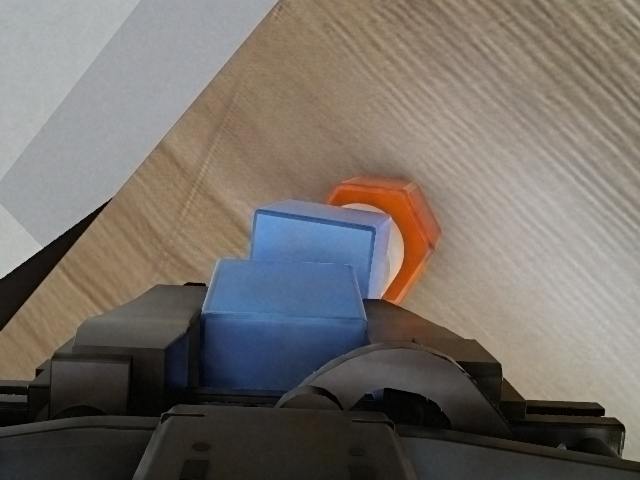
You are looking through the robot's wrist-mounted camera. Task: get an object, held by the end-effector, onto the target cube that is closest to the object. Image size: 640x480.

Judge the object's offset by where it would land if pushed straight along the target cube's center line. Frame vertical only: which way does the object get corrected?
Toward the top

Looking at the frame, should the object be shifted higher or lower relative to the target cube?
Higher

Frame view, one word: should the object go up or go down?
up

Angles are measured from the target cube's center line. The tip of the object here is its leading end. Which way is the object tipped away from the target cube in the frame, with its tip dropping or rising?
rising

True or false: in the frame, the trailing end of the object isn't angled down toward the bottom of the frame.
False

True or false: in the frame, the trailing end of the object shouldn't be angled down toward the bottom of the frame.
True

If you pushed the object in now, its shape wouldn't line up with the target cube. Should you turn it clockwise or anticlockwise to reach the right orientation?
Turn it clockwise.

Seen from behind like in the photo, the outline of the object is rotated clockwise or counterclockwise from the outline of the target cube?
counterclockwise

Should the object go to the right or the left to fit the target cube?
It should go to the right.

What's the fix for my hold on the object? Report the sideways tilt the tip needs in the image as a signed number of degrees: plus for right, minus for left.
15°
